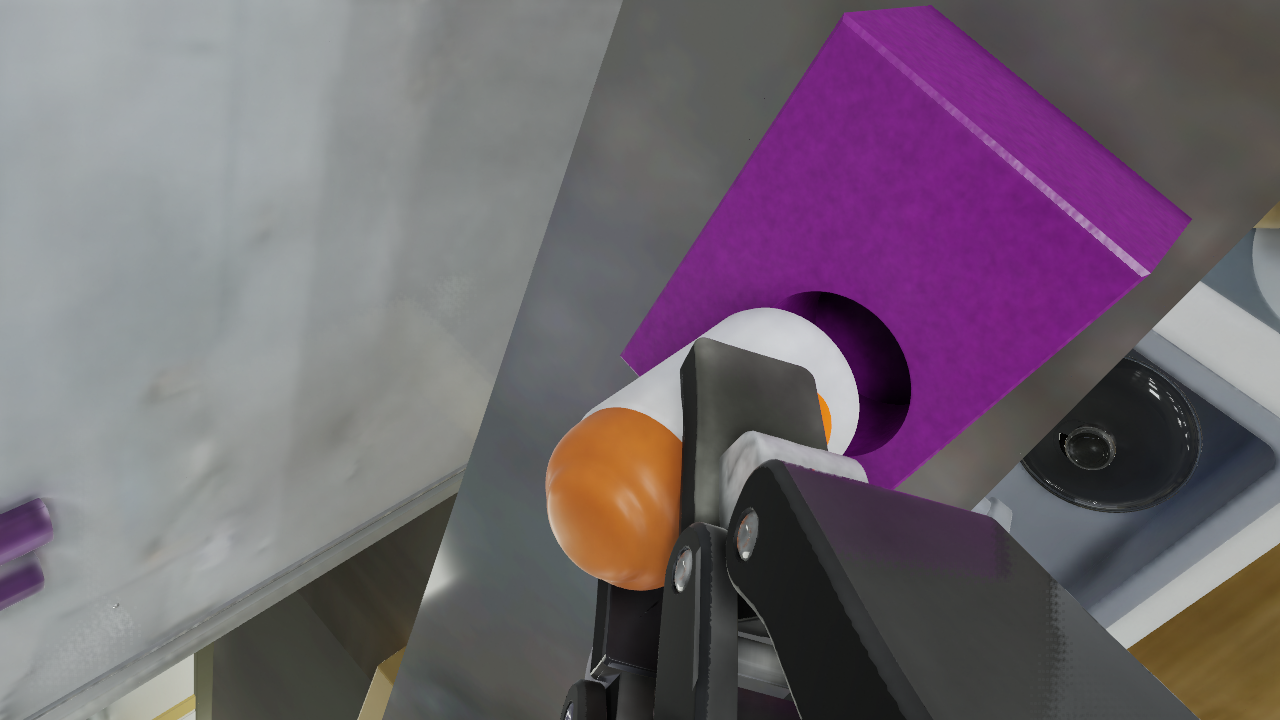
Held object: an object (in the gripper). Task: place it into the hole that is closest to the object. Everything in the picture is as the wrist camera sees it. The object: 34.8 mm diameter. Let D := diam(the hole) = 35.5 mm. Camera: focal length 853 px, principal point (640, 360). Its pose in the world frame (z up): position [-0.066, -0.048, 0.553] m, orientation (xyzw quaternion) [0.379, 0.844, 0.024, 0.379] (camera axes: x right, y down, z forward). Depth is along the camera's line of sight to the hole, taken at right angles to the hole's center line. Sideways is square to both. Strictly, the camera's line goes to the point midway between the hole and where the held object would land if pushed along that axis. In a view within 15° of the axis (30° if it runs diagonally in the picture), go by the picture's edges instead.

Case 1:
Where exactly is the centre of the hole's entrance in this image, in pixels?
(825, 376)
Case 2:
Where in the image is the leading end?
(782, 387)
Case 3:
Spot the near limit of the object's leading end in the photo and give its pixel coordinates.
(840, 344)
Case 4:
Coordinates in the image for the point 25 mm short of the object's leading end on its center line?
(712, 438)
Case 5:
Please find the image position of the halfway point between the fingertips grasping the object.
(701, 430)
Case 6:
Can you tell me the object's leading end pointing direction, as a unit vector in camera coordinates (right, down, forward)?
[0.61, -0.34, 0.71]
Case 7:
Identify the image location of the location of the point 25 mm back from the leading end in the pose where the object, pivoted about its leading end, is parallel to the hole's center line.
(711, 436)
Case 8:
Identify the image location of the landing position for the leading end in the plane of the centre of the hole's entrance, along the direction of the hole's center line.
(805, 371)
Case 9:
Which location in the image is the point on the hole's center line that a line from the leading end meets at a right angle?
(803, 392)
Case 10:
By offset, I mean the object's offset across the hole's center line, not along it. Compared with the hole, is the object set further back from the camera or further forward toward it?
Further back
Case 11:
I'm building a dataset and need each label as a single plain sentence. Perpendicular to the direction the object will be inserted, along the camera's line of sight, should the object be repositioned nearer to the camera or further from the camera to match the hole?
It should be repositioned nearer to the camera.
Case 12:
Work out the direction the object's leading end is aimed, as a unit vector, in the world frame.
[0.00, -0.01, -1.00]
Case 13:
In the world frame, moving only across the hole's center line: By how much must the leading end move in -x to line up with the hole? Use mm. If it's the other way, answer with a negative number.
2.8
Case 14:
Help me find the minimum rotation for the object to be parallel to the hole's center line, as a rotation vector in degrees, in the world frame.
[1, 0, 0]
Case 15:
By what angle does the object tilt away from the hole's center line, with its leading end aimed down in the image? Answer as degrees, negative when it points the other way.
-1
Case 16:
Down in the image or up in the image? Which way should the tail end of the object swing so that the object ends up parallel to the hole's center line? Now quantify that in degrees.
1 degree up
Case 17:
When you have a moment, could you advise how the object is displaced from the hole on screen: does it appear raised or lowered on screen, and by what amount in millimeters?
Raised, 3.2 mm
